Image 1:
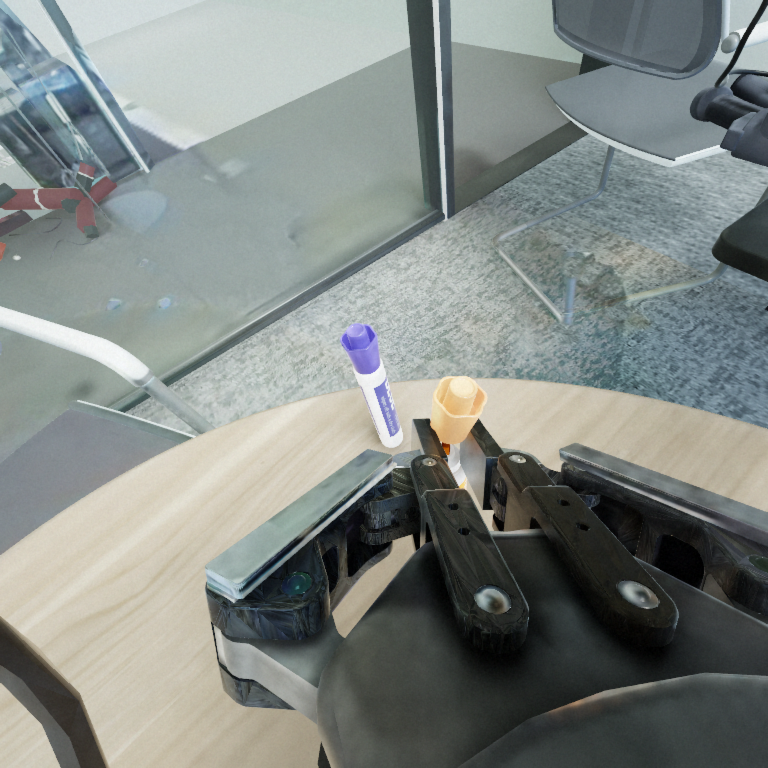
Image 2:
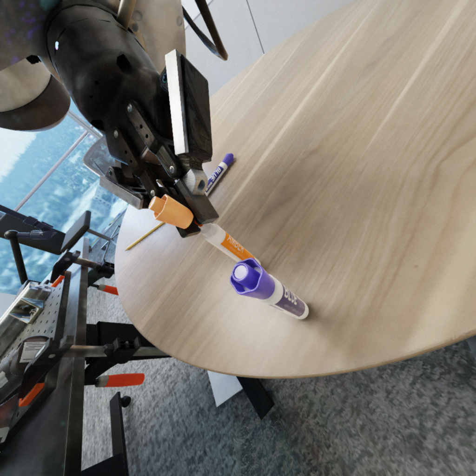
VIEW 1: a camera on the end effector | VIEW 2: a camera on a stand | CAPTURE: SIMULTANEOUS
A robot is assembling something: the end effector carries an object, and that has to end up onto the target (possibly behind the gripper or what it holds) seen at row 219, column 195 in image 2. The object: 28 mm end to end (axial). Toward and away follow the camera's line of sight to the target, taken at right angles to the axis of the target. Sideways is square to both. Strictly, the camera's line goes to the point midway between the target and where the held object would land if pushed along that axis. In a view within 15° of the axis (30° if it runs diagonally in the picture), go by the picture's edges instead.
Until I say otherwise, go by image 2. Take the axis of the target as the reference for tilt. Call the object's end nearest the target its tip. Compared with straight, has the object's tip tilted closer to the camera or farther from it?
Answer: Closer to the camera.
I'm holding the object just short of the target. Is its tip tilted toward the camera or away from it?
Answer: Toward the camera.
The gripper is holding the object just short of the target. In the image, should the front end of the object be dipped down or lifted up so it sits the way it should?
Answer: down
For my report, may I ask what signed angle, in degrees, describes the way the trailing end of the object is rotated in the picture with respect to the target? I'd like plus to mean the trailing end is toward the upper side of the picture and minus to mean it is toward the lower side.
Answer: -10°
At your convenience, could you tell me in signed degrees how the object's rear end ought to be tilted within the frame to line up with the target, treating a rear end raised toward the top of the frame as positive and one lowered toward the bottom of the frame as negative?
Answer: +10°
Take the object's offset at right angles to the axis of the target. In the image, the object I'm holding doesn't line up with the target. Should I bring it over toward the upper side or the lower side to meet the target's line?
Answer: upper
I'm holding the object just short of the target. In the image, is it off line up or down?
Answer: down
